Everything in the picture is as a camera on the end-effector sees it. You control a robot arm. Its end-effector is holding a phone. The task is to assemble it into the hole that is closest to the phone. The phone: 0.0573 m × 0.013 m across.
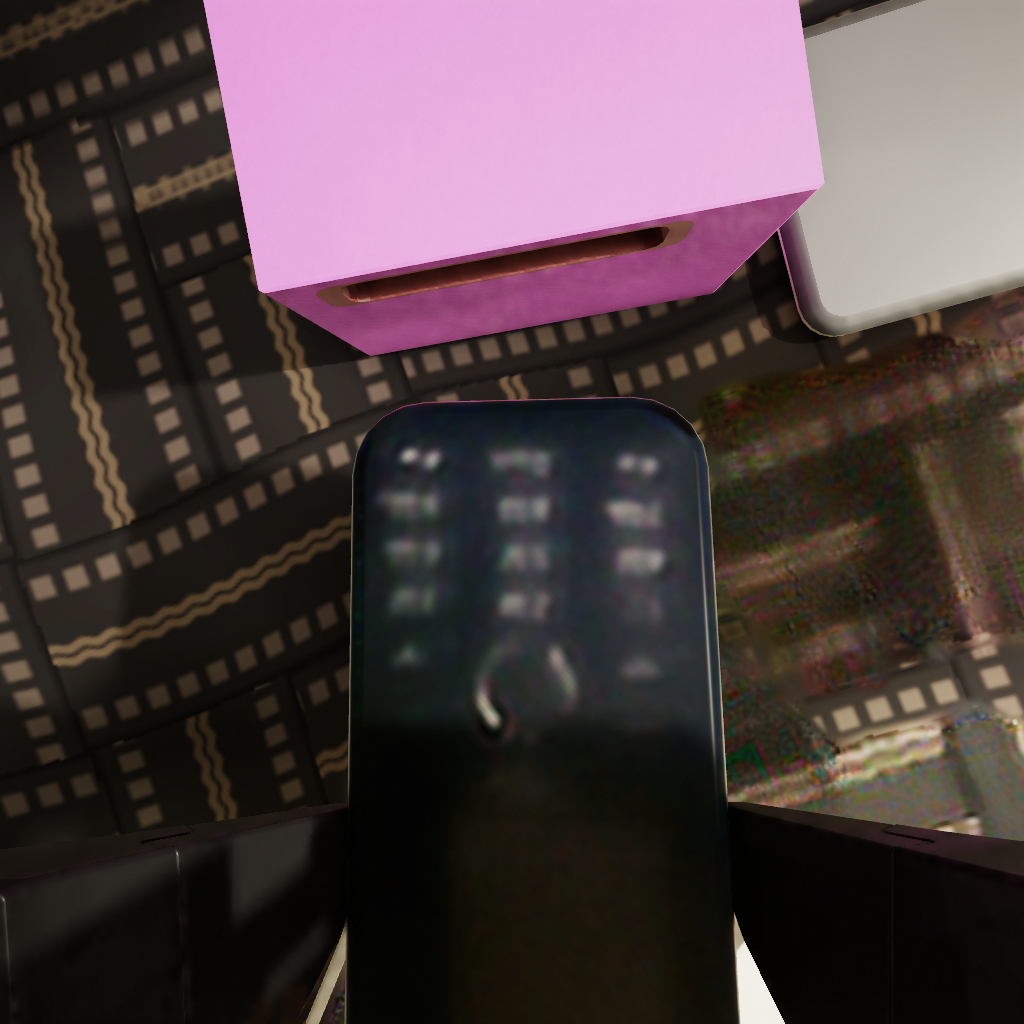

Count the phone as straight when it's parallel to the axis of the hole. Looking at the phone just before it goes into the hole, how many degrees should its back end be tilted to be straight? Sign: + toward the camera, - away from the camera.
-12.6°
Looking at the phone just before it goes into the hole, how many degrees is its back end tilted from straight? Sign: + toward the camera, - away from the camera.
+12.6°
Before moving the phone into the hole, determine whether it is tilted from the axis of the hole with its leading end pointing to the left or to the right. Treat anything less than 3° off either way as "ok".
Right
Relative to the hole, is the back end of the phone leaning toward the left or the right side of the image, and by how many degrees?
Toward the left side, 8.2 degrees
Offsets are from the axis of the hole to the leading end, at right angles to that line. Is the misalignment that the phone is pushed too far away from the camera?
No
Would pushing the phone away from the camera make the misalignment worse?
No
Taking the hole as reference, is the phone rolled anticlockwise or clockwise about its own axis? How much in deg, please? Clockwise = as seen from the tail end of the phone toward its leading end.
Clockwise, 2.0°
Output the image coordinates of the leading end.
[527, 405]
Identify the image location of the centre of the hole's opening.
[503, 266]
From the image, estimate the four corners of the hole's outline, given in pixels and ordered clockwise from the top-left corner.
[334, 287], [673, 223], [660, 246], [354, 304]
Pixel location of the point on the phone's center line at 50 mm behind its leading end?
[534, 712]
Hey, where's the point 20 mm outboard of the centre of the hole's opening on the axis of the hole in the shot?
[523, 378]
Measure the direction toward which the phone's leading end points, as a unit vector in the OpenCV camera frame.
[-0.02, -0.99, 0.15]
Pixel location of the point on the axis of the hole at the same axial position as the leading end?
[528, 409]
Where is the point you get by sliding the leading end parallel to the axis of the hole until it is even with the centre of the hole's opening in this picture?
[501, 251]
